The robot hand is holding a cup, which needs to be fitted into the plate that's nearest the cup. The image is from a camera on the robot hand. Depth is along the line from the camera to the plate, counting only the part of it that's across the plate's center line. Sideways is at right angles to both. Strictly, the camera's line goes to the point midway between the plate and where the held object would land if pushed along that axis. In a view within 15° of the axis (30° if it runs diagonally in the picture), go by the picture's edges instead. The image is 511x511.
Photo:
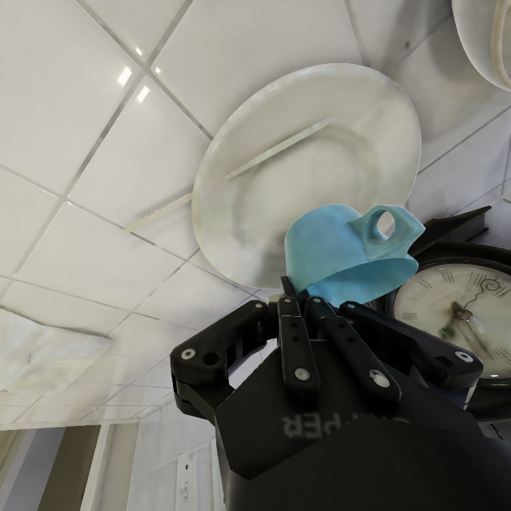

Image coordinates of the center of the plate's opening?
[309, 218]

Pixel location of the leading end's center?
[319, 231]

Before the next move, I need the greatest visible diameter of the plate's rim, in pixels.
238

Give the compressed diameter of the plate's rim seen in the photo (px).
175

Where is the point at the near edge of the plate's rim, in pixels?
[238, 127]

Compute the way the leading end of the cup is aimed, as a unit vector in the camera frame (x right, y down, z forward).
[-0.19, -0.81, 0.55]

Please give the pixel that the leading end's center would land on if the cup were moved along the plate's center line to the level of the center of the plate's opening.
[316, 226]

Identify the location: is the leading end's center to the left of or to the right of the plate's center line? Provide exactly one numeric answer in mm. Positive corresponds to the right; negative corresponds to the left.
0.1

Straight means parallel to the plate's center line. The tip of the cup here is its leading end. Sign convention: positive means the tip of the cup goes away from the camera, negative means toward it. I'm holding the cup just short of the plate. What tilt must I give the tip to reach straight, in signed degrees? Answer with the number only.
9

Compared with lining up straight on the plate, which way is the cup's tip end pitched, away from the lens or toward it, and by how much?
Toward the lens, 9°

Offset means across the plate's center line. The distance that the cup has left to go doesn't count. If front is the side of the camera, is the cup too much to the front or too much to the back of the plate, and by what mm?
Too much to the back, 13.9 mm.

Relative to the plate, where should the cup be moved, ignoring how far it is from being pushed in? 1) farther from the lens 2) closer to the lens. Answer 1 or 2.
2

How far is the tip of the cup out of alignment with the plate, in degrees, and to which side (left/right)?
10 degrees, right

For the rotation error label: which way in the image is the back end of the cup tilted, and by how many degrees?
Left, 10°

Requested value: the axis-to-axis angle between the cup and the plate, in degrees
13
